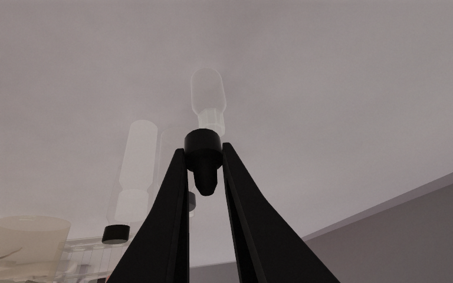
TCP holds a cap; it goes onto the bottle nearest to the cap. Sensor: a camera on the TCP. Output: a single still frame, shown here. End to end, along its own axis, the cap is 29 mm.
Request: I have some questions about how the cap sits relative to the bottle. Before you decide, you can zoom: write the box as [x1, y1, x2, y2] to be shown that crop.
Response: [140, 110, 260, 230]
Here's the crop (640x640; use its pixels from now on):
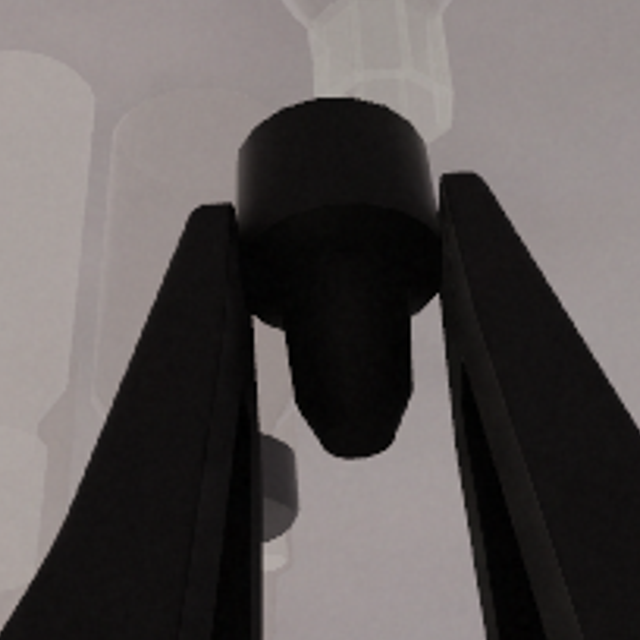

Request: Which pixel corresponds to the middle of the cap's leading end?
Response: (333, 169)

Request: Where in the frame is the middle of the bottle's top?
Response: (384, 116)

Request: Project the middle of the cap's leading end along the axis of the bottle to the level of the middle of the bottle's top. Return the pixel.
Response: (330, 134)

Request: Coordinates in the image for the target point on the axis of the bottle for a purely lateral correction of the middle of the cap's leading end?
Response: (388, 150)

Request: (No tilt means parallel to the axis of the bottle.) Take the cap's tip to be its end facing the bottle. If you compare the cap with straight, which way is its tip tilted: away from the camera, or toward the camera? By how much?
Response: Away from the camera, 8.6 degrees

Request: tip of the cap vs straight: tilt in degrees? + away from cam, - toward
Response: +8.6°
